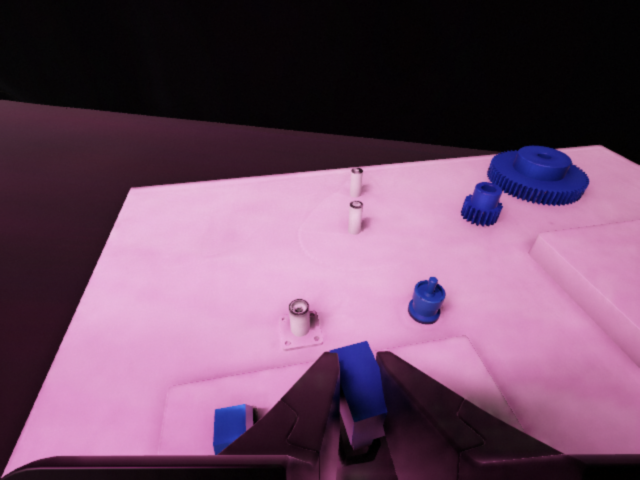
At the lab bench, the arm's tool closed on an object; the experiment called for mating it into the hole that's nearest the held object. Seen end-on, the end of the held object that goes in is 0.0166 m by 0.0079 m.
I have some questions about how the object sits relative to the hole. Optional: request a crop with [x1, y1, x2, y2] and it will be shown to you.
[300, 340, 440, 480]
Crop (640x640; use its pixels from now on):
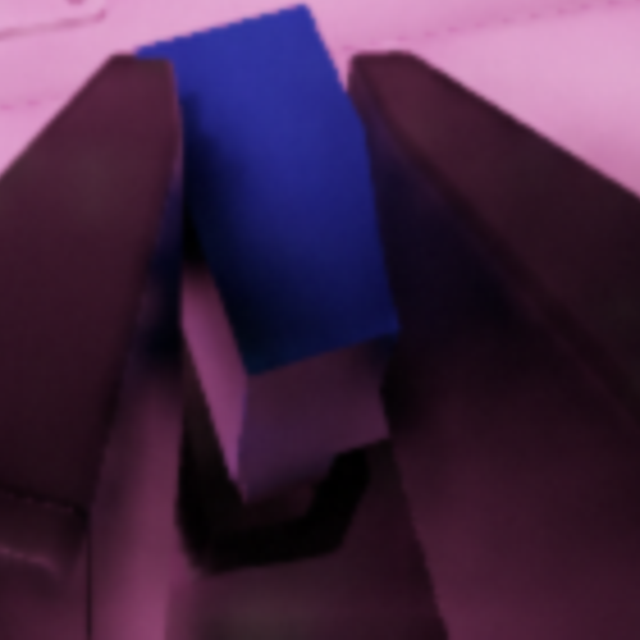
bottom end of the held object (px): [256, 363]
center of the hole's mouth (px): [246, 381]
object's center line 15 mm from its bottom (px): [268, 263]
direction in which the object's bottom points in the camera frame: [0.02, 0.77, 0.64]
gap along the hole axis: 0.0022 m
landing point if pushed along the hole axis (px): [254, 376]
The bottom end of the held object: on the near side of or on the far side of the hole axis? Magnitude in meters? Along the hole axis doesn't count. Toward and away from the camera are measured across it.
0.0005 m to the far side
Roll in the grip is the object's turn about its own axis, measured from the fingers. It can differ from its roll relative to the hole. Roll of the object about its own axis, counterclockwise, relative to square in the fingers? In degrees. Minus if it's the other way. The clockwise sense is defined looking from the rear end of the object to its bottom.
16
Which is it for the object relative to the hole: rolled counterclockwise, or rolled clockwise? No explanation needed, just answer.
counterclockwise
